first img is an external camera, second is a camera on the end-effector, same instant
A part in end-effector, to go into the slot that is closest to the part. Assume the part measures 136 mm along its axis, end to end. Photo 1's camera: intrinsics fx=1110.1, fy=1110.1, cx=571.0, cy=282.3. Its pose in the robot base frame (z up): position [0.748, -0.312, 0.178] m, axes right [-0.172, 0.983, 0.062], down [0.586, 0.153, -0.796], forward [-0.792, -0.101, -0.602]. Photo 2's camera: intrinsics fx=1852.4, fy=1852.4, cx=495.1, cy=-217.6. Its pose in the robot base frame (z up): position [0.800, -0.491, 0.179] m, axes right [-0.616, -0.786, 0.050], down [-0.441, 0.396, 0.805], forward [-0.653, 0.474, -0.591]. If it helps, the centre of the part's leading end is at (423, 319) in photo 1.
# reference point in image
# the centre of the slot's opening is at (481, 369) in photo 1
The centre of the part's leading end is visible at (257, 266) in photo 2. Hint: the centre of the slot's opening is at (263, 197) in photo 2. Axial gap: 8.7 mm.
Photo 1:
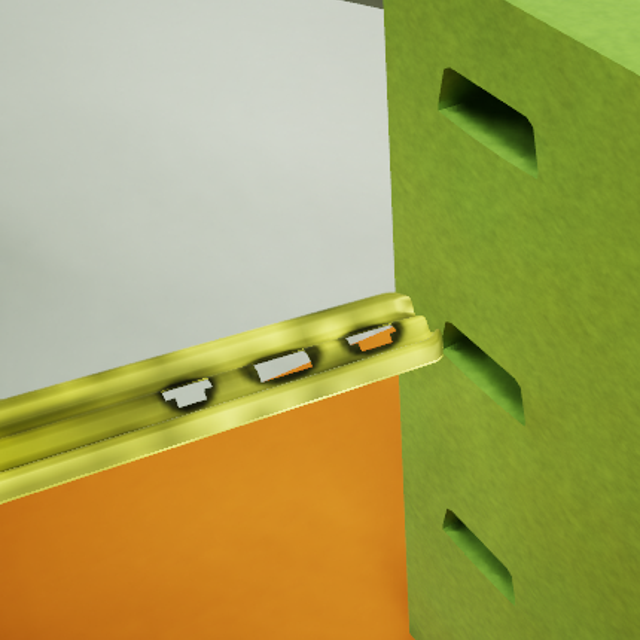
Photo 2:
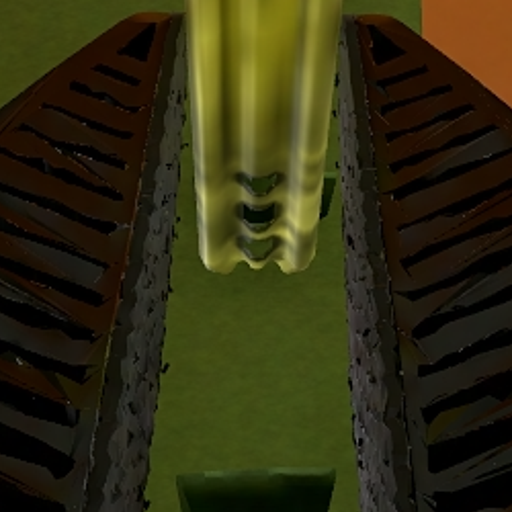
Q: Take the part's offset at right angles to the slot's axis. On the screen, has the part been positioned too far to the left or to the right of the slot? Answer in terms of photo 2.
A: It has been positioned too far to the left.

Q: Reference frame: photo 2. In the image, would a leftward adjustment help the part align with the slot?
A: No

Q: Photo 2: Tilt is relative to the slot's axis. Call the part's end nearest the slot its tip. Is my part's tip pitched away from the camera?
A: Yes.

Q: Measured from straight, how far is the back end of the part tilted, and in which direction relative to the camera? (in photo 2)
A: 6°, toward the camera

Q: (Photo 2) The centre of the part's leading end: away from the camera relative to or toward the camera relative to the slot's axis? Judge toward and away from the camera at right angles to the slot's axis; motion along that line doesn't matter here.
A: toward

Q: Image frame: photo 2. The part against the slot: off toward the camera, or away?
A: toward the camera

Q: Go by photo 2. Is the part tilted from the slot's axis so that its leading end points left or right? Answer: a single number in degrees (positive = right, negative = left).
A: -4

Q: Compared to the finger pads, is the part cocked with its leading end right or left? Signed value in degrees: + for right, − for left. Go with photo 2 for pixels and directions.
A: 0
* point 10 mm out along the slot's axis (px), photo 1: (417, 401)
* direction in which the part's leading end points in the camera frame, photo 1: [0.80, -0.25, 0.54]
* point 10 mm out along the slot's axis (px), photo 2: (257, 163)
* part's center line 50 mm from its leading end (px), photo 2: (261, 107)
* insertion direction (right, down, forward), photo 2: [-0.02, 0.59, 0.81]
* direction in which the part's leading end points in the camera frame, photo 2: [-0.12, 0.53, 0.84]
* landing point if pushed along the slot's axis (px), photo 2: (262, 293)
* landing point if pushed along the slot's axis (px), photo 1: (482, 293)

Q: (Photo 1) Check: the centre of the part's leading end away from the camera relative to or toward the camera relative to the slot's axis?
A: toward

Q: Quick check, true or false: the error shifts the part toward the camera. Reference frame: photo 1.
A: True

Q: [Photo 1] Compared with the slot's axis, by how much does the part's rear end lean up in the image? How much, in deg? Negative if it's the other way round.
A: 7
